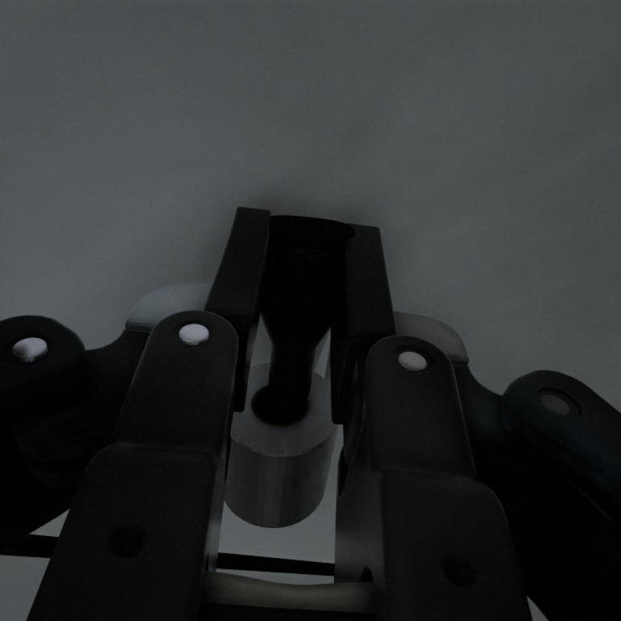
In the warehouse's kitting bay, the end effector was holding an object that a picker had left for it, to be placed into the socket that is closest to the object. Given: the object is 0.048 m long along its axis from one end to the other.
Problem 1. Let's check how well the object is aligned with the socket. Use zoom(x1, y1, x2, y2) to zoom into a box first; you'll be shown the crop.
zoom(170, 310, 400, 540)
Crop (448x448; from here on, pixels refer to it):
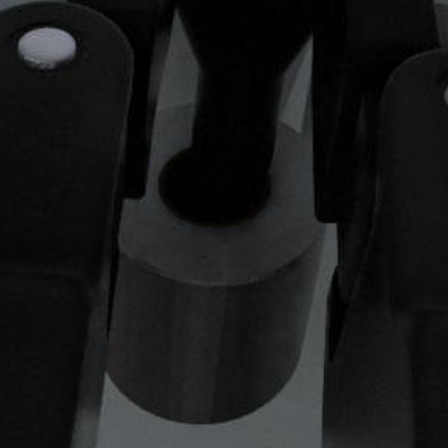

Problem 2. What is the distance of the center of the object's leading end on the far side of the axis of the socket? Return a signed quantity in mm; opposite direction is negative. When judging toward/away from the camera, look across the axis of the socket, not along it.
5

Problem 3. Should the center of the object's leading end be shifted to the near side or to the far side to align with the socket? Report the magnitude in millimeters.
5 mm to the near side

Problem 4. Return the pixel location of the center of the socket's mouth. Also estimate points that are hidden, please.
[214, 183]

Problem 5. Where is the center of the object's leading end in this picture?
[231, 155]

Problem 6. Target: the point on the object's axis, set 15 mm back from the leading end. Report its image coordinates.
[241, 71]

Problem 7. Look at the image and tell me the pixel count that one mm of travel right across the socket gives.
7.9

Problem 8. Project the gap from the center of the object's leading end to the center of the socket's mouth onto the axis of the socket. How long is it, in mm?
0 mm

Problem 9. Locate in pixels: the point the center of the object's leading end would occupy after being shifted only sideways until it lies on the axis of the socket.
[214, 182]

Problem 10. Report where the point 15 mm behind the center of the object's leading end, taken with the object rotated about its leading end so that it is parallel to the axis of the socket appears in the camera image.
[240, 70]

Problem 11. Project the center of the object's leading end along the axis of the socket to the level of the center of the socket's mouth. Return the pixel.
[231, 156]

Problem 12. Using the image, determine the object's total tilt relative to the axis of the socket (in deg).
1
